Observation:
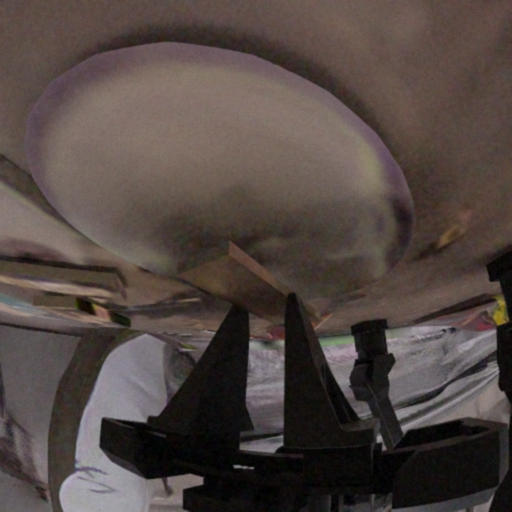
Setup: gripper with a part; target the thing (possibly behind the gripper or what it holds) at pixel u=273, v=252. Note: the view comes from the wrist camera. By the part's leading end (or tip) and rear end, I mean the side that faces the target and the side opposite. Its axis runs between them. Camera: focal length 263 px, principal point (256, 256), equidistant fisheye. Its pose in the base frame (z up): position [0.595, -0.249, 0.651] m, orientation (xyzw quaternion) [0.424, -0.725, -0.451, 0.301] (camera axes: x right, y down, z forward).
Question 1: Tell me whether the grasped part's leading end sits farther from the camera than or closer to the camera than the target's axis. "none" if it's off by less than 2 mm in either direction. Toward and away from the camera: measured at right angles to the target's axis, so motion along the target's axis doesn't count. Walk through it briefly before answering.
Leading end at (265, 295), target at (273, 252)
Gap along the axis ≈ 20.8 mm
Pushed straight in, it lands at (263, 260)
Its miss has a component of 7.5 px farther from the camera
Scale that way ≈ 0.75 px/mm
Offset = 7.5 / 0.75 = 10.0 mm
Final answer: Farther
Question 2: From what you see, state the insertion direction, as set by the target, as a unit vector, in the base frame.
[0.00, 0.00, -1.00]
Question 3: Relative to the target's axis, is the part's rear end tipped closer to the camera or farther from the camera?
Closer
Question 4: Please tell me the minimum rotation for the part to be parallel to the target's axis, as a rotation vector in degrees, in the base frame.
[0, -4, 0]
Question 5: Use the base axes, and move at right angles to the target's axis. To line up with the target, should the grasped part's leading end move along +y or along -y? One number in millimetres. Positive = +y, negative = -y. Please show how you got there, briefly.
Move right ≈ 5.8 mm, along [-0.39, -0.92, 0.00]
Move farther from the camera ≈ -10.1 mm, along [-0.92, 0.39, 0.00]
y: 5.8 × -0.92 + -10.1 × 0.39 = -9.3 mm
Final answer: -9.3
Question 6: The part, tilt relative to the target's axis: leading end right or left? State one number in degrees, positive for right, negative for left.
2
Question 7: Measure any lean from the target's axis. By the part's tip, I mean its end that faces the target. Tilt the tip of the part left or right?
Left
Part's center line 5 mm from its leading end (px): (266, 304)
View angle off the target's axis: 65 degrees
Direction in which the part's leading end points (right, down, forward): [-0.02, -0.89, 0.46]
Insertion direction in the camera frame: [-0.05, -0.91, 0.41]
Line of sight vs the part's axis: 71 degrees
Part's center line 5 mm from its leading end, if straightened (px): (266, 304)
